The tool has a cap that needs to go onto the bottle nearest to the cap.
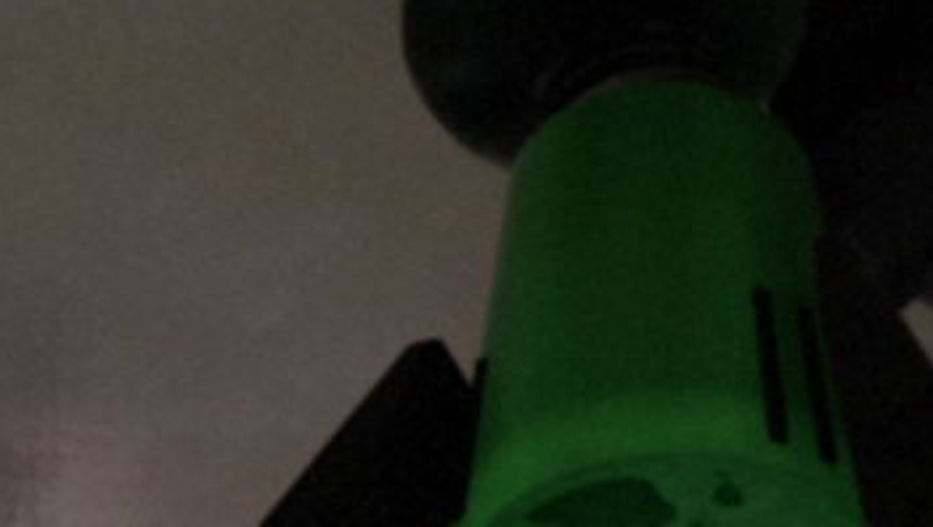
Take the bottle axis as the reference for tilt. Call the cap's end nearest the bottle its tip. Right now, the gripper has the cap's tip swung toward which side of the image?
Right
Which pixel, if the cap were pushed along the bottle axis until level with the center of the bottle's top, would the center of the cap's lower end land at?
[643, 141]
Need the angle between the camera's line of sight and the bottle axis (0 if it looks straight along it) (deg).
45°
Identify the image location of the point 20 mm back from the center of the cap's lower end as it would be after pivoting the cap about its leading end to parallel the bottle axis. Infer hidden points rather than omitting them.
[700, 344]
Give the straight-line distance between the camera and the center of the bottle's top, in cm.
14.1 cm
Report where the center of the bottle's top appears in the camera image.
[648, 149]
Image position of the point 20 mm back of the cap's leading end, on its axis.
[663, 340]
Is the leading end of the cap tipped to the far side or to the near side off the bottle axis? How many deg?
far side, 6°
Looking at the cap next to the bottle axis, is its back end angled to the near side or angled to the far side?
near side
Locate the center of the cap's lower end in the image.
[661, 204]
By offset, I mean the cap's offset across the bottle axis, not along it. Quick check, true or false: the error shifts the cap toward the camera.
True
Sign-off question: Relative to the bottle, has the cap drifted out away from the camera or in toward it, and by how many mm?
In toward the camera, 1.6 mm
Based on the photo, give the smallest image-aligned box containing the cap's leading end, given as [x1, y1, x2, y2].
[504, 79, 814, 312]
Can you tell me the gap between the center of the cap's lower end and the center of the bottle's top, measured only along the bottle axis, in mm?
10.9 mm
